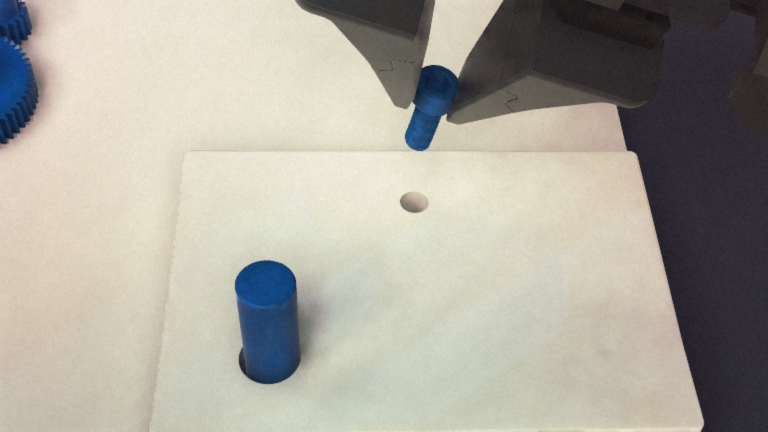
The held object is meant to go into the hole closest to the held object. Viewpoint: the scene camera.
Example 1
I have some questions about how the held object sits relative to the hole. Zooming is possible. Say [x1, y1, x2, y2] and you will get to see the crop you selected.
[290, 70, 500, 280]
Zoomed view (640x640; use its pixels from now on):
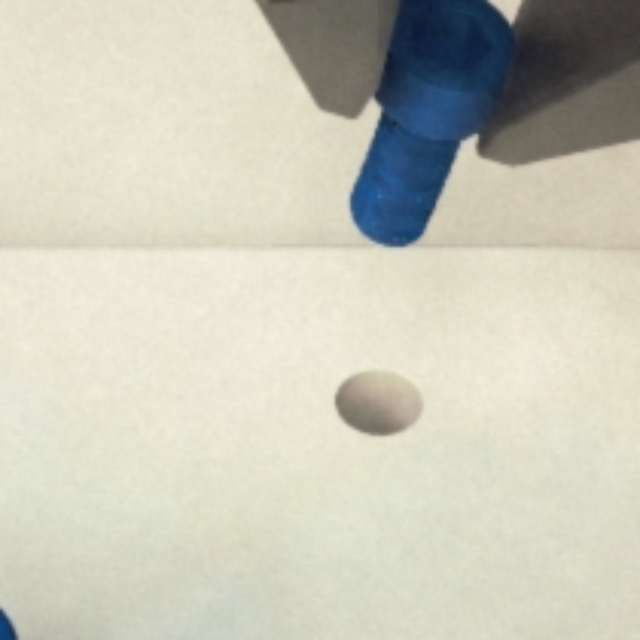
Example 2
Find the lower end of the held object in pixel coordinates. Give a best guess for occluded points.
(387, 214)
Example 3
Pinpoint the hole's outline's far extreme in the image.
(382, 369)
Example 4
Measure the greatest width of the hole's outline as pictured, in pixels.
85 px
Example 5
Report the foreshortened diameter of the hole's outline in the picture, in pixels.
64 px
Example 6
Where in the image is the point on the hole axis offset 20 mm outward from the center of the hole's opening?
(390, 269)
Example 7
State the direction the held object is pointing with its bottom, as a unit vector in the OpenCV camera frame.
[-0.18, 0.52, 0.83]
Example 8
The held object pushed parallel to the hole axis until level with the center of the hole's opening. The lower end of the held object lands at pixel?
(370, 410)
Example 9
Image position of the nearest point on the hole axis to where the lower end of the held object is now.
(396, 205)
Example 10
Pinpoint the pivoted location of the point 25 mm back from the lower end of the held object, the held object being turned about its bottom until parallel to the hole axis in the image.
(403, 23)
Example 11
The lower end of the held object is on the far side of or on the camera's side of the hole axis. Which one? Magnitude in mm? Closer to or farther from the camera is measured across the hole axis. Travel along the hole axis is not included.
camera's side, 1.3 mm
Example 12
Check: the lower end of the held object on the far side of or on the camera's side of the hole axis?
camera's side
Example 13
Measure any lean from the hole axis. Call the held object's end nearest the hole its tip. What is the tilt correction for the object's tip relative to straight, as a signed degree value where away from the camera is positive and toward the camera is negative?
-8°
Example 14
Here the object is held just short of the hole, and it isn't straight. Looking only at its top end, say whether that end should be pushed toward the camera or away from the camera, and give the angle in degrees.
Away from the camera, 8°
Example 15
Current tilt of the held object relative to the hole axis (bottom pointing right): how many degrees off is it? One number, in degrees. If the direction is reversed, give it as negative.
-9
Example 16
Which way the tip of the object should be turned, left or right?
It should be turned to the right.
